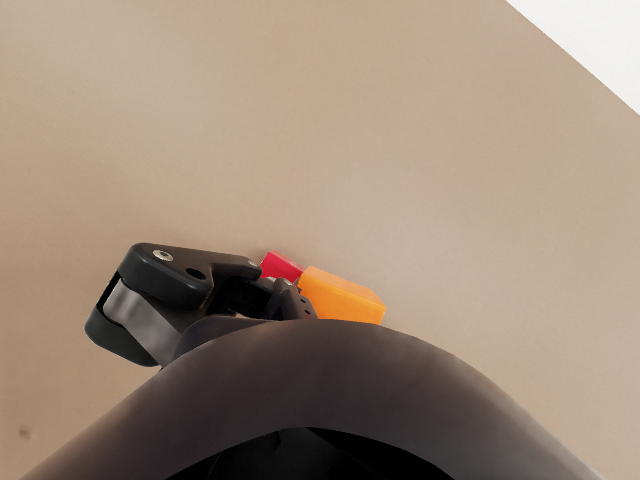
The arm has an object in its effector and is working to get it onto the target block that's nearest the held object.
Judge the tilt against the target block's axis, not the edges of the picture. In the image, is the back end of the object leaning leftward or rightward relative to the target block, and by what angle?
Leftward, 8.9°

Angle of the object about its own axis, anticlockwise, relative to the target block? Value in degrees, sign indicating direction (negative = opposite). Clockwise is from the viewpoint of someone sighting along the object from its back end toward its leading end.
10.4

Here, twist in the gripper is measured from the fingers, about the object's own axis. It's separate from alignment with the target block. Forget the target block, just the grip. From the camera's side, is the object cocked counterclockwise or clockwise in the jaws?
counterclockwise

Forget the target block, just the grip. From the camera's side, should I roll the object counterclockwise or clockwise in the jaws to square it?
clockwise

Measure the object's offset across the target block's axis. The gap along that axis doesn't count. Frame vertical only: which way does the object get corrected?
Toward the top

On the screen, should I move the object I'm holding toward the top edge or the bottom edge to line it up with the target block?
top

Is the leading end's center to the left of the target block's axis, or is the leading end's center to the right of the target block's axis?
right

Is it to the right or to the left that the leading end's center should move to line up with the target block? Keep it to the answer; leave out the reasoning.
left

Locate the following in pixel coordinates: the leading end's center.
(328, 308)

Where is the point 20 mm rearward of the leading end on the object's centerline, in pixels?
(328, 316)

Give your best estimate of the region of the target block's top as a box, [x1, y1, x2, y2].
[233, 250, 323, 339]

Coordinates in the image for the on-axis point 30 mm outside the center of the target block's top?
(276, 305)

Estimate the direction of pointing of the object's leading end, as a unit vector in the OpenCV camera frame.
[0.05, 0.01, 1.00]

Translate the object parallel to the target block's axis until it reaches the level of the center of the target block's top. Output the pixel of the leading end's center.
(327, 305)
